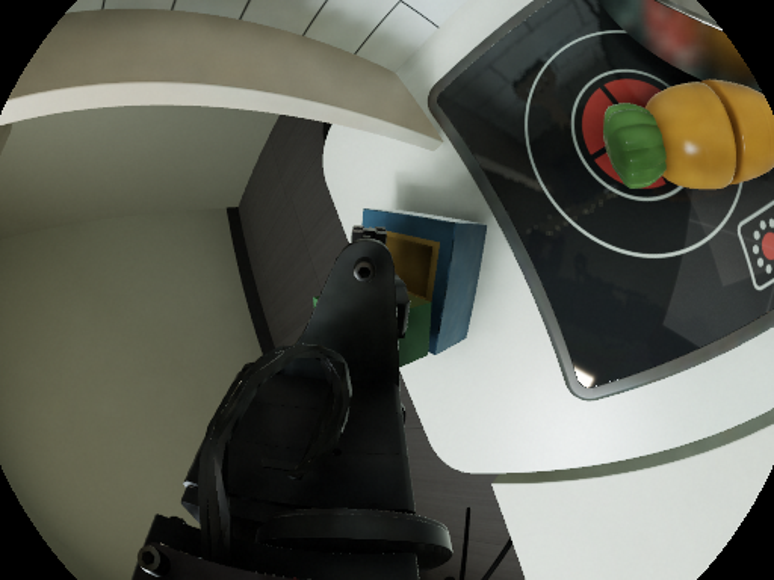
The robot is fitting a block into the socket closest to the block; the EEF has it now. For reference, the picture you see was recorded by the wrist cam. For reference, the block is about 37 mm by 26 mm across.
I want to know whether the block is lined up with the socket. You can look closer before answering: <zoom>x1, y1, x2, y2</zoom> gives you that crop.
<zoom>230, 130, 550, 450</zoom>
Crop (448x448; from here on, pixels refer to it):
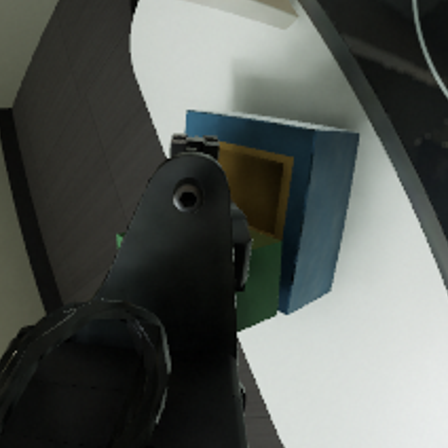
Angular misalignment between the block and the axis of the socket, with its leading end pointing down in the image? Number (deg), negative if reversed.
0
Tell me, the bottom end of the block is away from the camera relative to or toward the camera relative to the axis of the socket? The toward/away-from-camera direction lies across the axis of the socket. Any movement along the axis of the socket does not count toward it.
toward
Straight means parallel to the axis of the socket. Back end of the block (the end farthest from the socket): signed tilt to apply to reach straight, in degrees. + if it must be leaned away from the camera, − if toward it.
-8°
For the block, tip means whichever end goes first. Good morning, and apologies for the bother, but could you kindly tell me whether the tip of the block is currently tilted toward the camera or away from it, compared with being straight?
Toward
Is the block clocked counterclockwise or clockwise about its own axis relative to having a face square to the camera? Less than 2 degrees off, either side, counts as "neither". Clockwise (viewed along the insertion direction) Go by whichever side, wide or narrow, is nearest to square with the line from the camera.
clockwise
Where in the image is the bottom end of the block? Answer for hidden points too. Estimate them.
x=241, y=262
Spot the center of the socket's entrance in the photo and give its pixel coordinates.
x=234, y=192
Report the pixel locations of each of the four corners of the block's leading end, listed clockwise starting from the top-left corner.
x=210, y=214, x=282, y=241, x=277, y=315, x=210, y=278
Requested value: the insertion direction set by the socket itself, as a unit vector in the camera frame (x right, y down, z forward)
[0.71, -0.15, 0.69]
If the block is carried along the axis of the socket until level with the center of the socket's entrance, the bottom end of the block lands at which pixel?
x=254, y=258
